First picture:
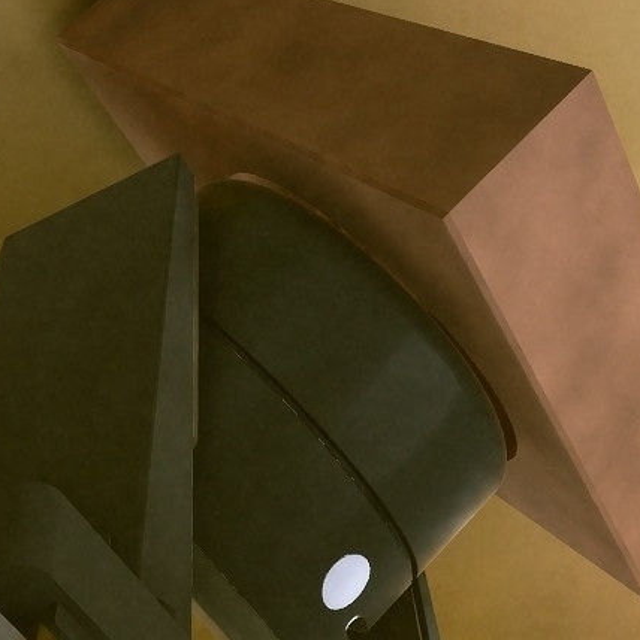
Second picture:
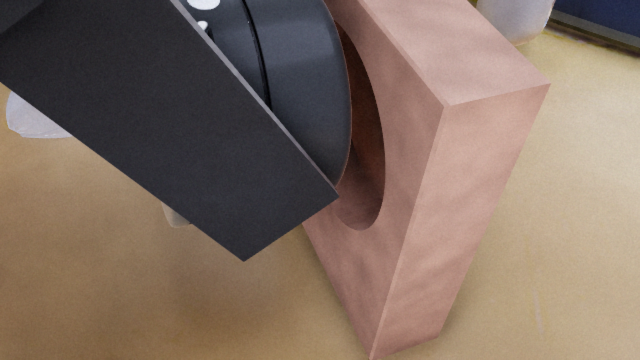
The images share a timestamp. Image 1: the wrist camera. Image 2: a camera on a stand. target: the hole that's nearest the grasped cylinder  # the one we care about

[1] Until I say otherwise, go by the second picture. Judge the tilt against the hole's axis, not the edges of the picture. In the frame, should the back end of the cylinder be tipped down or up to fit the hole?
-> down
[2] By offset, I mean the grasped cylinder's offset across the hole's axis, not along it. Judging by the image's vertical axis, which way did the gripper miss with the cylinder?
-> Up
